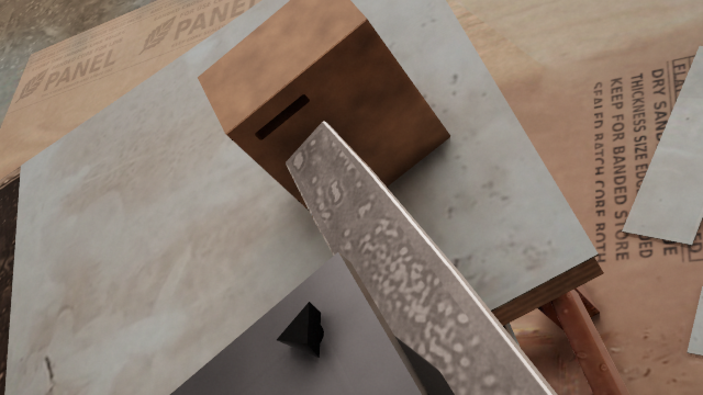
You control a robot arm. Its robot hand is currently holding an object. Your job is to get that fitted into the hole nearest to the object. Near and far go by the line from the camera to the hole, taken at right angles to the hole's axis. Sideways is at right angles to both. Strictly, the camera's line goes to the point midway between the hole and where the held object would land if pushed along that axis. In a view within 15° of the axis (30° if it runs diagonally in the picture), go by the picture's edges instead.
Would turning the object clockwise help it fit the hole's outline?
Yes.
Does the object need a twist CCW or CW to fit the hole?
It needs a 9.7° twist CW.
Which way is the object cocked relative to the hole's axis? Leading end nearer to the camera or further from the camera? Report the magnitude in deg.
1.2° further
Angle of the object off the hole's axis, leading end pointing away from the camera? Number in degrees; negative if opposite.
+1.2
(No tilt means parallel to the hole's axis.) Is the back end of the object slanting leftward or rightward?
It slants rightward.
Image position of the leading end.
(306, 144)
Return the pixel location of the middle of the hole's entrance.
(282, 117)
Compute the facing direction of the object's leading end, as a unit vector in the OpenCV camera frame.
[-0.41, -0.57, 0.71]
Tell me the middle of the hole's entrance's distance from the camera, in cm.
27.0 cm
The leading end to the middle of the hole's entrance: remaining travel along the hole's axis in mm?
19.1 mm
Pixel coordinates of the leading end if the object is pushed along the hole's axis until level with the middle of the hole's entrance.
(287, 113)
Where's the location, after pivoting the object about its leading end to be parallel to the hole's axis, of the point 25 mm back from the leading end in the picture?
(334, 189)
